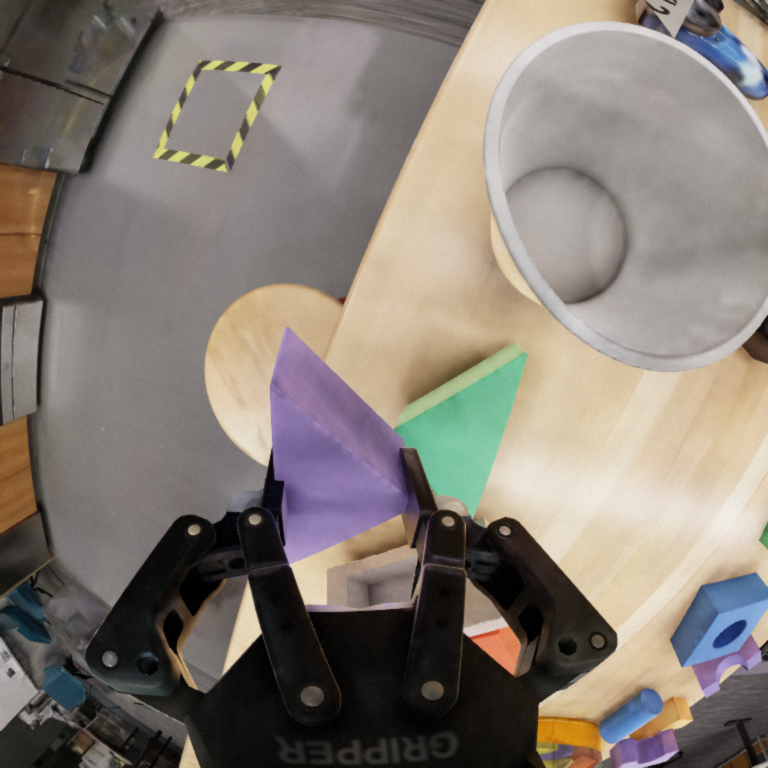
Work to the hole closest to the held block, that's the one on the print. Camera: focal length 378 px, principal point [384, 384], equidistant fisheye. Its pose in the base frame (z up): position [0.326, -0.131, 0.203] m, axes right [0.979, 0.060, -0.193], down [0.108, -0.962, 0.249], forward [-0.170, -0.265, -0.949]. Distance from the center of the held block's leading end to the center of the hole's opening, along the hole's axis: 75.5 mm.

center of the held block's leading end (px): [342, 506]
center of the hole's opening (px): [399, 591]
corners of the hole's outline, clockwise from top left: [346, 575], [452, 543], [464, 606], [348, 631]
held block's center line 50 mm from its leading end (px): [259, 447]
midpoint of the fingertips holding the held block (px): [345, 458]
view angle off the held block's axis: 51°
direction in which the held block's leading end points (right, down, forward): [0.59, 0.62, 0.52]
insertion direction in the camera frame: [0.53, 0.62, 0.58]
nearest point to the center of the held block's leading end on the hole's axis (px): [314, 552]
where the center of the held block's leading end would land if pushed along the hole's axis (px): [419, 555]
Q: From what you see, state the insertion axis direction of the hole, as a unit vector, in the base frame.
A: [0.49, -0.72, -0.50]
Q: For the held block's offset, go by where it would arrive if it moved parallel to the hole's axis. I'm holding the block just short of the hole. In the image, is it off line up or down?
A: up
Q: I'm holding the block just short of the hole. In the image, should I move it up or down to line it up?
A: down
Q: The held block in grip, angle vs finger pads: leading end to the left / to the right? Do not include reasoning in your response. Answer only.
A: right
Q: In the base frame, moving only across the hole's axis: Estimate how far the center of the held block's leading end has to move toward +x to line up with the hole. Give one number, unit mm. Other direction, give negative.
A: -8.3
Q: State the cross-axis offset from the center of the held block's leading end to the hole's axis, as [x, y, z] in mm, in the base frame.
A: [-8.3, -17.0, 16.2]
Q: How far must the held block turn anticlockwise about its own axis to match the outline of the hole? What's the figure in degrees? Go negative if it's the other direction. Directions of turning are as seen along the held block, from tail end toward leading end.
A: -4
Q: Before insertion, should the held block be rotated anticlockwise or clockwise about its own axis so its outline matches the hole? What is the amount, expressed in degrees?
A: clockwise, 4°
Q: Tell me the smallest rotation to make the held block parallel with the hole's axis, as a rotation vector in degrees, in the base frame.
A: [1, 3, -3]
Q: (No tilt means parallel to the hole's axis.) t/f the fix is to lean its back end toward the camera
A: true
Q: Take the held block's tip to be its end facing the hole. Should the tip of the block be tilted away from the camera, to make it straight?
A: Yes
